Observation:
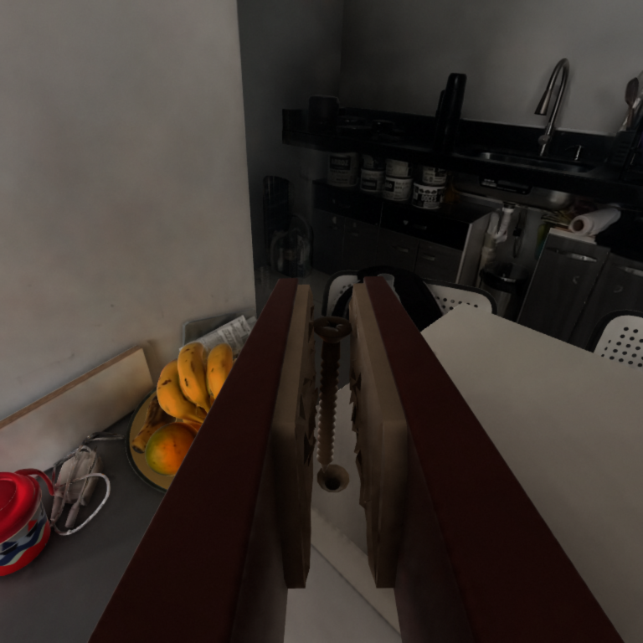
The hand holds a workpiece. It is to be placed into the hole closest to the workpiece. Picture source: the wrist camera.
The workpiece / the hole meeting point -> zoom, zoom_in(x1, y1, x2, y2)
zoom_in(220, 300, 430, 510)
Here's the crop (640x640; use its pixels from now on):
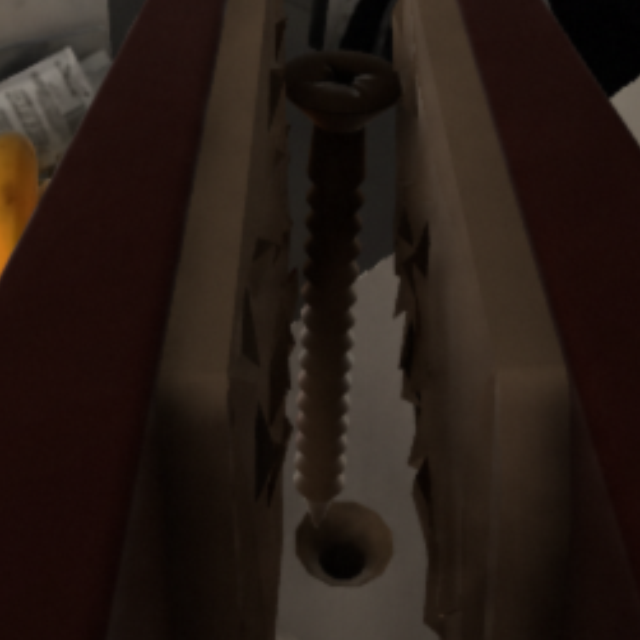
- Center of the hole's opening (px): (344, 542)
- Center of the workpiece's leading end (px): (316, 530)
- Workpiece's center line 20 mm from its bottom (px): (329, 306)
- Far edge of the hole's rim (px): (346, 506)
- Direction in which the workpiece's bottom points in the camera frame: [-0.04, 0.89, 0.46]
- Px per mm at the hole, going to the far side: 11.3
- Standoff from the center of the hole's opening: 6.6 mm
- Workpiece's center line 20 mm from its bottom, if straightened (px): (329, 325)
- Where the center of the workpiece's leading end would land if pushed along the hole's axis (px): (312, 586)
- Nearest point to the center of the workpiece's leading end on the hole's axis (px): (348, 486)

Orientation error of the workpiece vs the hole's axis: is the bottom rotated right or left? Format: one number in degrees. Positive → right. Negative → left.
0

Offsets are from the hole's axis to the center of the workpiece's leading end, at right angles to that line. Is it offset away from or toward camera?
Toward

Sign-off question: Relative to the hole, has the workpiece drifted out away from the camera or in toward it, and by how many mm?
In toward the camera, 4.0 mm

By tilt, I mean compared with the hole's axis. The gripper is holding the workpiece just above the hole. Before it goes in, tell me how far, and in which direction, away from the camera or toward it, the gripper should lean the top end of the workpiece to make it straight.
5 degrees, toward the camera

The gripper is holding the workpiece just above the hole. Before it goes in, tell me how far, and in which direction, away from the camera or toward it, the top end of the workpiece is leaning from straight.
5 degrees, away from the camera
